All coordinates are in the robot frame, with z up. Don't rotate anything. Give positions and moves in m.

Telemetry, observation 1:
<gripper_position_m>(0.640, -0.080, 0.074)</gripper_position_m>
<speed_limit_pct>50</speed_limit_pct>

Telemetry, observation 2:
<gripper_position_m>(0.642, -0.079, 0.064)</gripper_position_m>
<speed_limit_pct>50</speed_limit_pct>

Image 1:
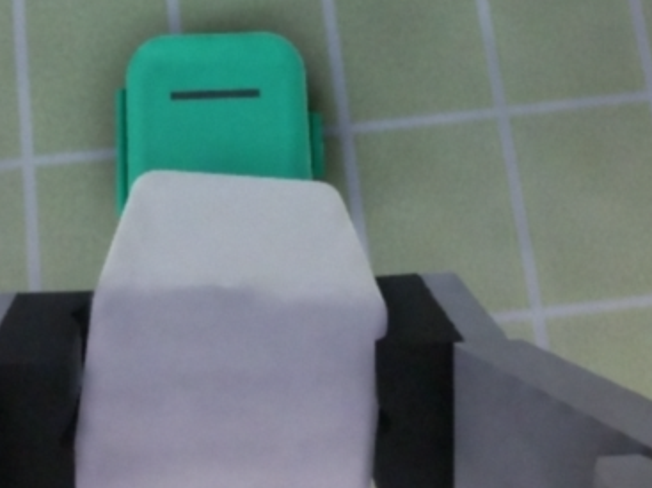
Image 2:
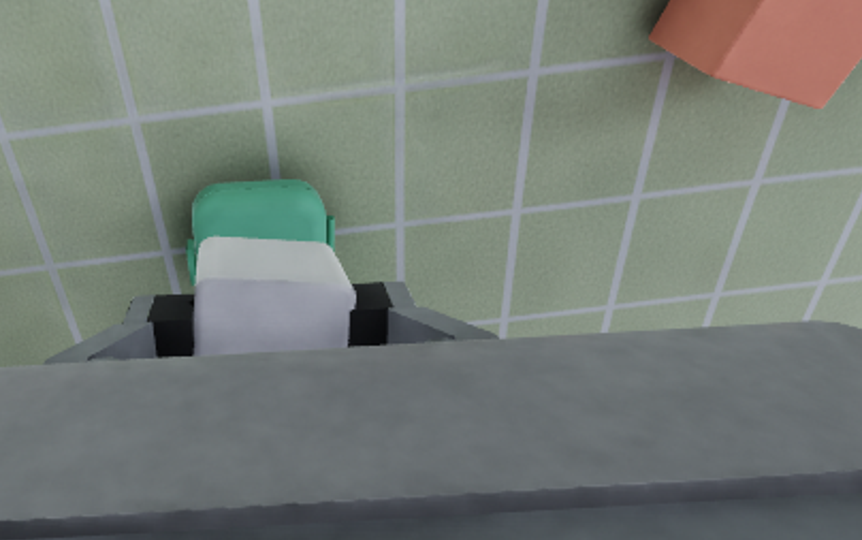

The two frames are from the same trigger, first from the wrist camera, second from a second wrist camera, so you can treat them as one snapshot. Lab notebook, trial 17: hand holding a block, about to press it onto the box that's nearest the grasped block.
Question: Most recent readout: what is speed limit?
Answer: 50%
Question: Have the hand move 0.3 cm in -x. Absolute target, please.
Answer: (0.639, -0.079, 0.064)
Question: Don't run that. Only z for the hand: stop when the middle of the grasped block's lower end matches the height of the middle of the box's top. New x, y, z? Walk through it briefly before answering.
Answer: Now at (0.642, -0.079, 0.064)
Move by (0.000, 0.000, -0.032)
x: 0.642 + 0.000 = 0.642
y: -0.079 + 0.000 = -0.079
z: 0.064 - 0.032 = 0.032
Answer: (0.642, -0.079, 0.032)
